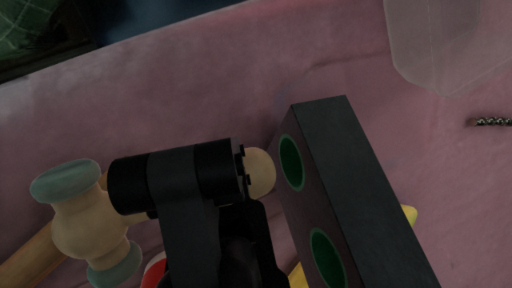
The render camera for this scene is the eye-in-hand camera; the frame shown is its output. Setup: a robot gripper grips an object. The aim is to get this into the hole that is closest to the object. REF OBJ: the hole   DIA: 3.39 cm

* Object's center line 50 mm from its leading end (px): [197, 190]
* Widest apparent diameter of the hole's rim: 51 px
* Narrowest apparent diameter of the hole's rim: 19 px
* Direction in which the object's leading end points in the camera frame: [0.94, -0.28, 0.21]
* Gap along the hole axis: 12 mm
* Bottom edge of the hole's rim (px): [296, 187]
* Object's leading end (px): [272, 165]
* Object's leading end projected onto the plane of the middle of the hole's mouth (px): [290, 161]
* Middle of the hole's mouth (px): [290, 162]

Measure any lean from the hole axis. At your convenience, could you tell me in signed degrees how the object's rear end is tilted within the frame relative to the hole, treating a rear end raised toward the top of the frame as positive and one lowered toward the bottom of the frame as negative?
-4°

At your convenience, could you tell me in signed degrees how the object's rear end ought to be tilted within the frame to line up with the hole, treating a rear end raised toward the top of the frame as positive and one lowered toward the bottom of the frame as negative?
+4°

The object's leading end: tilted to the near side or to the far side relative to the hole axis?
Near side

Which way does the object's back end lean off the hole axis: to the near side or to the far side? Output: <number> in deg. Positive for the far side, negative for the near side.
+3
